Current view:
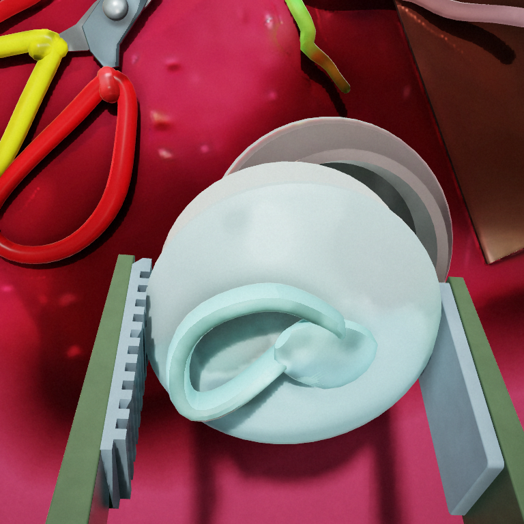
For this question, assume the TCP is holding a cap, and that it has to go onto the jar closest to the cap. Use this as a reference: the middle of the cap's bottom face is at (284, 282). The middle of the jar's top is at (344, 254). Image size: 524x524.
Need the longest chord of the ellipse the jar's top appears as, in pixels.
211 px

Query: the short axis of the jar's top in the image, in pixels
203 px

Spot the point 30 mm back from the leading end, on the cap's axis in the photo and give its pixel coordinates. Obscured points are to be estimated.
(296, 346)

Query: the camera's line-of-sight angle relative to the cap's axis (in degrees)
27 deg

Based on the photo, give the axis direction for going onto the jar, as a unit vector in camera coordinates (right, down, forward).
[-0.03, -0.13, 0.99]

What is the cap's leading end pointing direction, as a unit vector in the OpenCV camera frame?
[-0.05, -0.42, 0.90]

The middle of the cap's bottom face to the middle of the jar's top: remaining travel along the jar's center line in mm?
Unclear from nearly end-on: probably 0 to 18 mm. A side view would settle it.

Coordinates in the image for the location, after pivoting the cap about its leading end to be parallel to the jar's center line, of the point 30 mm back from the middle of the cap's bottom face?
(293, 305)

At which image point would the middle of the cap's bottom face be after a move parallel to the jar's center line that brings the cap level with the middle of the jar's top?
(282, 275)

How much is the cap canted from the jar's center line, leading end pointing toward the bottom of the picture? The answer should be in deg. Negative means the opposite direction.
-18

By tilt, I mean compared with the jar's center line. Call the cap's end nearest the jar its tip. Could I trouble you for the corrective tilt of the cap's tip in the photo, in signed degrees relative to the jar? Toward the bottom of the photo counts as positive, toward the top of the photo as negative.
+18°

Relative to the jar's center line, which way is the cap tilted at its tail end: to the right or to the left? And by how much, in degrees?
Right, 2 deg

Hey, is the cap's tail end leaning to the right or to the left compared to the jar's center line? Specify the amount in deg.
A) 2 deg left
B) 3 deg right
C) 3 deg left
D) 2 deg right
D

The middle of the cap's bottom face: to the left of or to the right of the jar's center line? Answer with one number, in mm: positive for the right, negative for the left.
-17.1

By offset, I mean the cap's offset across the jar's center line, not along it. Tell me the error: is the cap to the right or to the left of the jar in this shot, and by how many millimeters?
To the left, 17.1 millimeters

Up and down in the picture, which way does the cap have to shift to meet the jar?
Up

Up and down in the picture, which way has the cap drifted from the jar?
Down
